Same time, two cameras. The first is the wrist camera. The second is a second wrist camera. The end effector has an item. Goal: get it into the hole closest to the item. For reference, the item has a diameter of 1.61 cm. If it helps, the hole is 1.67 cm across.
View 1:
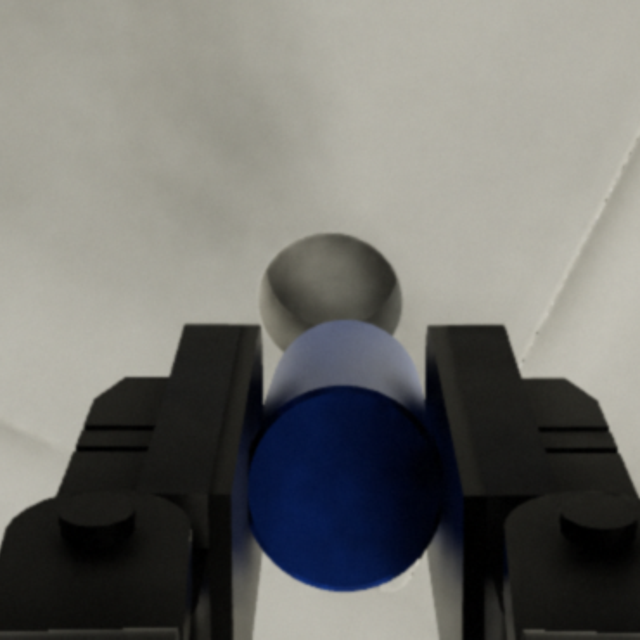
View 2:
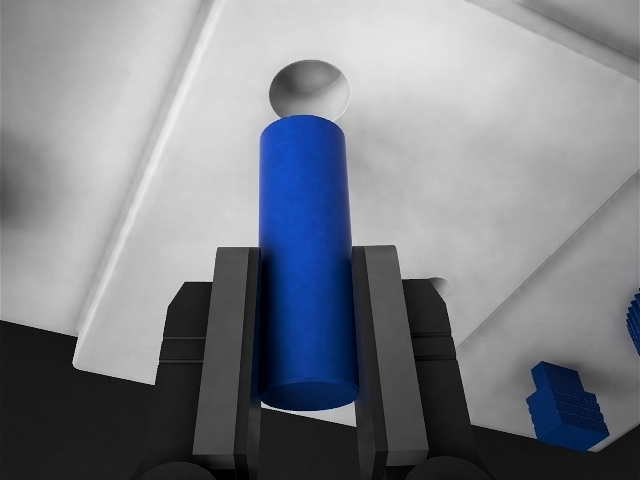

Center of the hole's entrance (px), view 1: (329, 301)
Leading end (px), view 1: (346, 394)
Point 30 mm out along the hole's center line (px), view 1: (322, 405)
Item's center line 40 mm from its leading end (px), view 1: (344, 467)
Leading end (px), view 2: (302, 140)
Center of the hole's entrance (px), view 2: (309, 95)
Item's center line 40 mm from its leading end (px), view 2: (307, 340)
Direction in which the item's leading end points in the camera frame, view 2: [-0.03, -0.87, 0.49]
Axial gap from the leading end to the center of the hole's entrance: 19.4 mm
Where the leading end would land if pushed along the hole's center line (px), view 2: (299, 81)
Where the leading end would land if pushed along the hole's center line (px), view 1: (348, 329)
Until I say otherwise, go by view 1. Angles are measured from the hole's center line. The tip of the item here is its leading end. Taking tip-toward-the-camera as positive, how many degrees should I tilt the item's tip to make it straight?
14.6 degrees
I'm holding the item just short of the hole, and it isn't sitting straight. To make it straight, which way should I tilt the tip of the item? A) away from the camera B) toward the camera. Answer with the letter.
B
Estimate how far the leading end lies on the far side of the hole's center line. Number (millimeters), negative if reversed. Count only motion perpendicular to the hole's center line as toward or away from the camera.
3.3
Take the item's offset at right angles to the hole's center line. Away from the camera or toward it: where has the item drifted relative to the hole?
Away from it
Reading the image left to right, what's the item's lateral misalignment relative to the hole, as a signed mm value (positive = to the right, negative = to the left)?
+2.4 mm
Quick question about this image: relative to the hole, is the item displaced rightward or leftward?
It's displaced rightward.
